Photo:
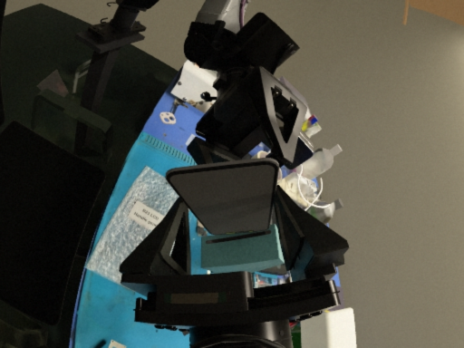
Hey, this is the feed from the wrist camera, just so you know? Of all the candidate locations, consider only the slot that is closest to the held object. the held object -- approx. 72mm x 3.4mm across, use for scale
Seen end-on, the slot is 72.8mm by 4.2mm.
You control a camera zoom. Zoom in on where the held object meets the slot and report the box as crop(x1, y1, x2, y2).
crop(80, 90, 290, 300)
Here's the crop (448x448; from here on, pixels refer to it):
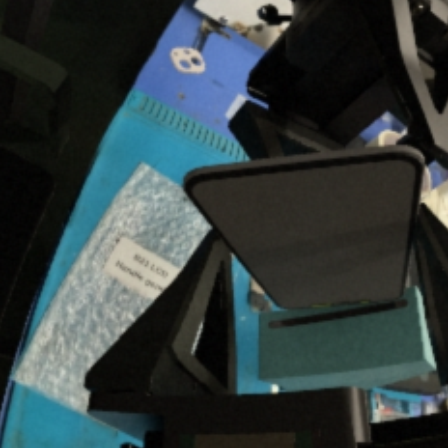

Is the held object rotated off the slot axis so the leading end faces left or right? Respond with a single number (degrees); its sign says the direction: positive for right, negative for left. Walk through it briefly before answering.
Leading end at (340, 303)
50 mm back along its center line: (331, 275)
If it were straight, that would be at (304, 272)
The difference has a component of 25.7 px right
At about 2.01 px/mm, that's 25.7 / 2.01 = 12.8 mm
Its tail end leans asin(12.8 / 50) = 15° that way, so its leading end points left
Answer: -15

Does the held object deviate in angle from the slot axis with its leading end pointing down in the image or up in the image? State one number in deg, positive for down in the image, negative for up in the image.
-3

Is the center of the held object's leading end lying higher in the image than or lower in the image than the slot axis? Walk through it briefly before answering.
Leading end at (340, 303), slot at (334, 315)
Gap along the axis ≈ 7.9 mm
Pushed straight in, it lands at (345, 307)
Its miss has a component of 7.0 px up in the image
Scale that way ≈ 1.61 px/mm
Offset = 7.0 / 1.61 = 4.3 mm
Answer: higher

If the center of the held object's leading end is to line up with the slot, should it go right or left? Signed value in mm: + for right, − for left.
-6.9

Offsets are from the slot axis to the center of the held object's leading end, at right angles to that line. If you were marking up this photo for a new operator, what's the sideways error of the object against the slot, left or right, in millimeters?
Right, 6.9 mm

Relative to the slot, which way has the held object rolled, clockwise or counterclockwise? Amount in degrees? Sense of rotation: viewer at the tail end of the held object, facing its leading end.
0 degrees
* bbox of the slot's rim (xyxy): [278, 301, 395, 327]
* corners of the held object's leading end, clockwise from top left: (287, 304), (395, 295), (395, 300), (287, 310)
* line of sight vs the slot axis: 26 degrees
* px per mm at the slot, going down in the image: 1.6
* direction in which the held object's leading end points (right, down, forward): [0.12, 0.52, 0.84]
